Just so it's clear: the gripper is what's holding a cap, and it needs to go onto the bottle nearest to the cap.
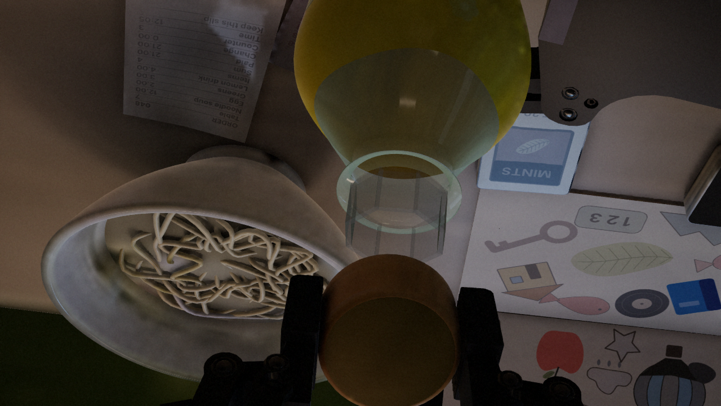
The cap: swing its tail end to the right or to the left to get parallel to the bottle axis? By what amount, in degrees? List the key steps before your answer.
Leading end at (387, 314)
10 mm back along its center line: (388, 338)
If it were straight, that would be at (383, 354)
The difference has a component of 3.8 px to the right
At about 4.56 px/mm, that's 3.8 / 4.56 = 0.8 mm
Its tail end leans asin(0.8 / 10) = 5° that way, so its leading end points to the left
=> left, 5 degrees
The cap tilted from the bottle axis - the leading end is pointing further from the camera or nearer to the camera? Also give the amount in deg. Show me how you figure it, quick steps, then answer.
If it were straight, the cap would be seen about 59° from end-on
It's seen about 30° from end-on
Its tail end leans 59 - 30 = 29° nearer to the camera, so its leading end points further from the camera
=> further, 29 degrees
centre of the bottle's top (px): (394, 238)
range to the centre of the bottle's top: 20.0 cm
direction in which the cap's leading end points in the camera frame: [0.00, -0.38, 0.92]
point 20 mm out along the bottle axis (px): (387, 308)
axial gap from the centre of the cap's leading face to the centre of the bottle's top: 21.4 mm
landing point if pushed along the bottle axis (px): (394, 239)
